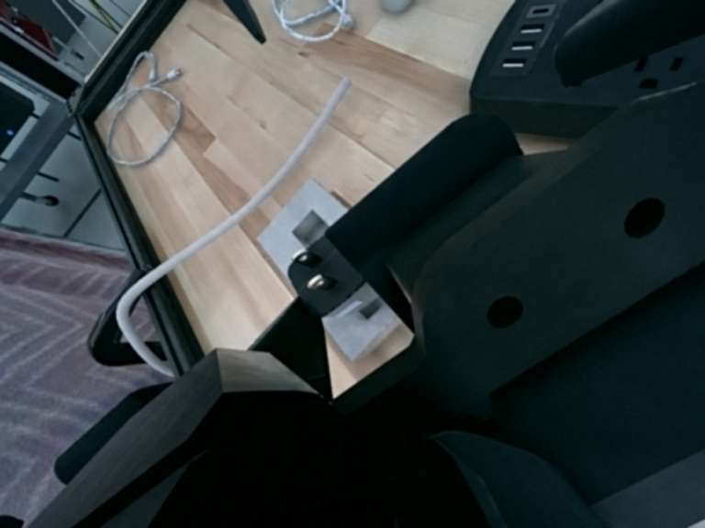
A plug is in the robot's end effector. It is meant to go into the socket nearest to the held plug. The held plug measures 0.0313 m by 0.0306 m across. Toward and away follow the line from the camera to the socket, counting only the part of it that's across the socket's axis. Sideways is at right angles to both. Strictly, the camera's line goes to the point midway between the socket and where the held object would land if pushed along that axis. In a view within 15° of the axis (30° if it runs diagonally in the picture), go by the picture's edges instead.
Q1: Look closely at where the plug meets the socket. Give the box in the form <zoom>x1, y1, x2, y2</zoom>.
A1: <zoom>280, 210, 450, 380</zoom>
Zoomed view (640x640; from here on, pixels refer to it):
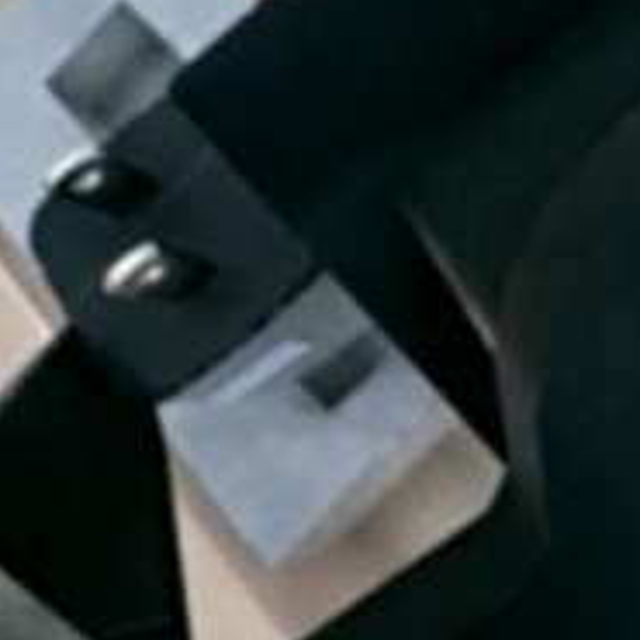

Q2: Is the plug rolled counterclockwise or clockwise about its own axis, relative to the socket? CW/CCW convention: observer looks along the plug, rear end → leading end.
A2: Clockwise

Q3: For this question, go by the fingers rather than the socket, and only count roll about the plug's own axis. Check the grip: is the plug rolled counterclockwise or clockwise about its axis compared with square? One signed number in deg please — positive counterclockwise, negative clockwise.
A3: +0.4

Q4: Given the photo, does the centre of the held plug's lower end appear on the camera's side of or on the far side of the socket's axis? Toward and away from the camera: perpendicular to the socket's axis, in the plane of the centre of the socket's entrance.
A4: Far side

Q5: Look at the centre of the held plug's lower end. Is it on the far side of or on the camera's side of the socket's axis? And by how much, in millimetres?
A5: Far side, 2 mm

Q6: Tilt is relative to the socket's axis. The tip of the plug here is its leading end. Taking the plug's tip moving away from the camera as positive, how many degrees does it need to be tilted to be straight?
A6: -2.6°

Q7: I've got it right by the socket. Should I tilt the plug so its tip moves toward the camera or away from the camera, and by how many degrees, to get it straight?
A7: Tip toward the camera, 2.6°
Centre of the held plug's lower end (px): [276, 274]
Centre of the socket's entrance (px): [317, 288]
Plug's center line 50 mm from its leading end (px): [114, 222]
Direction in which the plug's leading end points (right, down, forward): [0.33, 0.18, 0.93]
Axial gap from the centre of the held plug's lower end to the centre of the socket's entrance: 13 mm
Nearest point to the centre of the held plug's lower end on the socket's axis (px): [290, 276]
